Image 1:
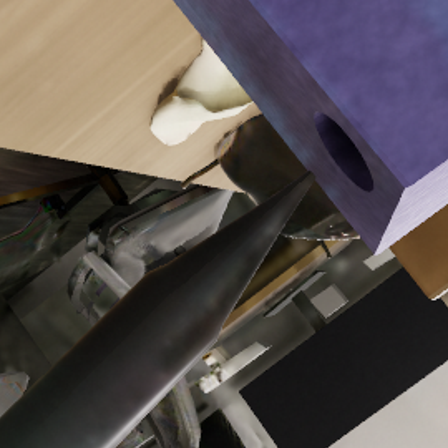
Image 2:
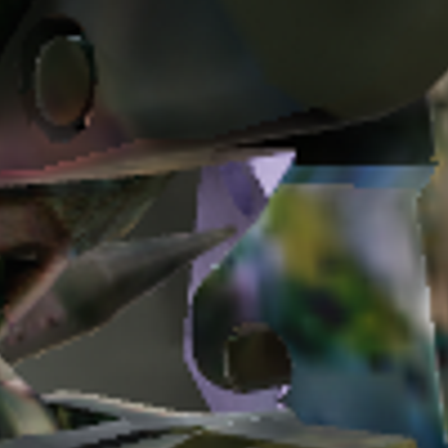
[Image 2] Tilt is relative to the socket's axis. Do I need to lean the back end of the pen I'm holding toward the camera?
No.
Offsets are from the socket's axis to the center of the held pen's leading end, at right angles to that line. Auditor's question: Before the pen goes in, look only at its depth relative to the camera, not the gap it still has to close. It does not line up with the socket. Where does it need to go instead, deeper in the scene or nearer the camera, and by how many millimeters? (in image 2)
Deeper in the scene, 1.1 mm
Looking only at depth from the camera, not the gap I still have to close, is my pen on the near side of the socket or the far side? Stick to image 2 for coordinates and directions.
It's on the near side.
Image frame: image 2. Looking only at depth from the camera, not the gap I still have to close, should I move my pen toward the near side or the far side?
Toward the far side.
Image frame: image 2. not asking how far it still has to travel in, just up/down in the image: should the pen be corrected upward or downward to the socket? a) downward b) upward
b
